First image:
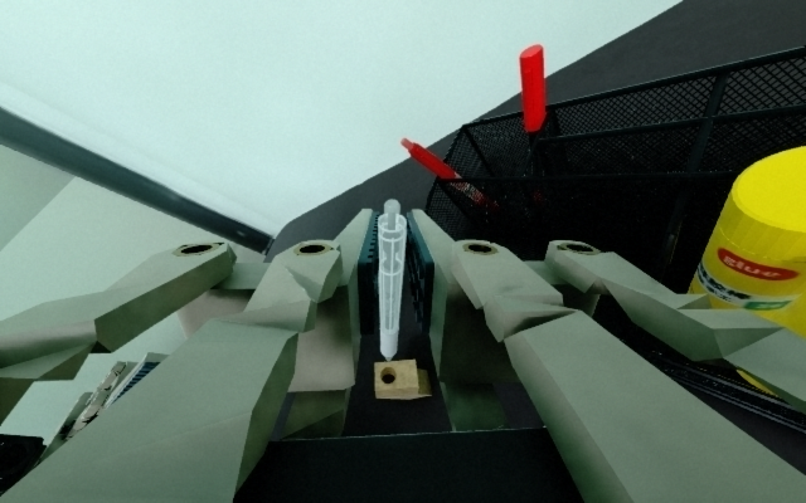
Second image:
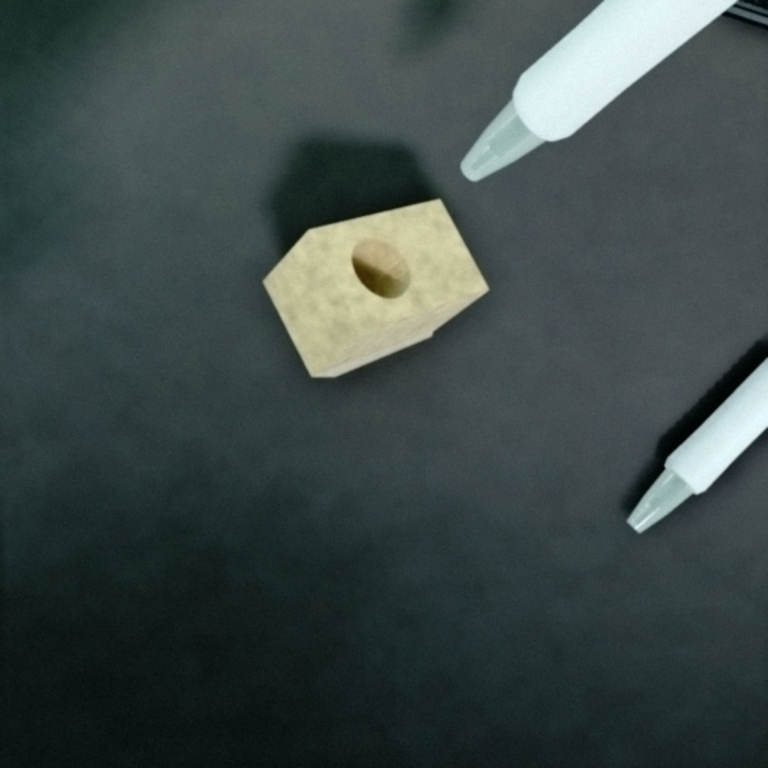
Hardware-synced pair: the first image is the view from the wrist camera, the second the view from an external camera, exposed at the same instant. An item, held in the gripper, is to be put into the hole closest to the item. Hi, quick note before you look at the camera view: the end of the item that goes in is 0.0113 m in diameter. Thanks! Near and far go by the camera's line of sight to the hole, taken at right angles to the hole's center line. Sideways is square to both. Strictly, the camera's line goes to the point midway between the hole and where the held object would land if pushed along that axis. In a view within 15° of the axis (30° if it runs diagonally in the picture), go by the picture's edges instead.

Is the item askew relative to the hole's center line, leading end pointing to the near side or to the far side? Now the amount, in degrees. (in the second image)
0°
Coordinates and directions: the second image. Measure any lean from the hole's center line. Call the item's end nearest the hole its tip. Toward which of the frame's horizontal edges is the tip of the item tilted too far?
Toward the top edge
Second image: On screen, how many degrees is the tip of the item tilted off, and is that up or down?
2°, up
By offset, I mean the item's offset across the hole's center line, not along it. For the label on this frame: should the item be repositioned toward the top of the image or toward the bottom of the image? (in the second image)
Bottom
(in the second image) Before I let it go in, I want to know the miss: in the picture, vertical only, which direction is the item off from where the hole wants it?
Up
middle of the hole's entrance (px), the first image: (388, 375)
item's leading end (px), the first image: (388, 358)
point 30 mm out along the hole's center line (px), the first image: (387, 361)
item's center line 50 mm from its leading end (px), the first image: (389, 329)
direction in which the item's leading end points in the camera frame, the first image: [-0.05, 0.69, 0.72]
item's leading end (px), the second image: (470, 170)
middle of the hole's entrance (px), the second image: (381, 267)
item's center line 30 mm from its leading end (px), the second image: (600, 58)
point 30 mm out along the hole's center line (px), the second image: (472, 184)
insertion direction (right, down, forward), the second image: [-0.52, 0.37, 0.77]
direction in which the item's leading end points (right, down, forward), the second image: [-0.55, 0.35, 0.76]
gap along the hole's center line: 0.030 m
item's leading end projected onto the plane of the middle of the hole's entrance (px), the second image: (378, 256)
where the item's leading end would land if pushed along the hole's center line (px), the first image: (389, 372)
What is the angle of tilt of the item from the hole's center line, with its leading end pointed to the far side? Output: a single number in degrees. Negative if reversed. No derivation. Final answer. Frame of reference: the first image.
+2
